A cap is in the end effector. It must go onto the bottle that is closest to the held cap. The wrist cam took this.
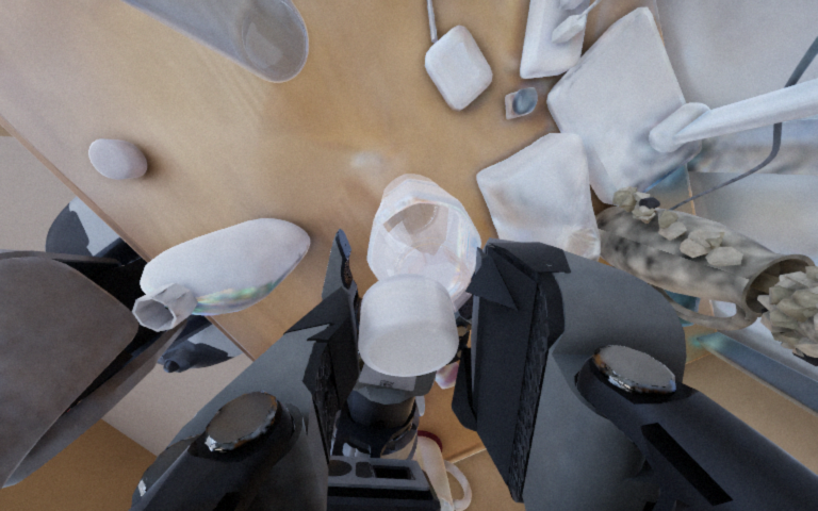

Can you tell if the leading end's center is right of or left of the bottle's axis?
left
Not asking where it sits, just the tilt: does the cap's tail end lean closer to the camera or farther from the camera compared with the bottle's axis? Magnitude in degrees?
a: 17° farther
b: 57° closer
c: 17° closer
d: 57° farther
a
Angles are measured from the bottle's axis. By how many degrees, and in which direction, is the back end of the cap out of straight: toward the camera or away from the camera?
17°, away from the camera
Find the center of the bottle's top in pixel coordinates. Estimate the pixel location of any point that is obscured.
(441, 288)
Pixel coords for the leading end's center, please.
(406, 306)
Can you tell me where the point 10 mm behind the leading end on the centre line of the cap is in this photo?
(408, 331)
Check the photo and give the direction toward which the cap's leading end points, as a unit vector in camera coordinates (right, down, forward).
[-0.05, -0.61, 0.79]
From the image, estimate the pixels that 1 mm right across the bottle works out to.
2.7
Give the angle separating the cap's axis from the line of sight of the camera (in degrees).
48
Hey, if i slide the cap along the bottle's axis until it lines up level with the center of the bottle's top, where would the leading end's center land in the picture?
(405, 291)
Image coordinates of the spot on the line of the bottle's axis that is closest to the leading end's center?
(446, 303)
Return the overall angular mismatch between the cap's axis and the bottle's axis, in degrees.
17
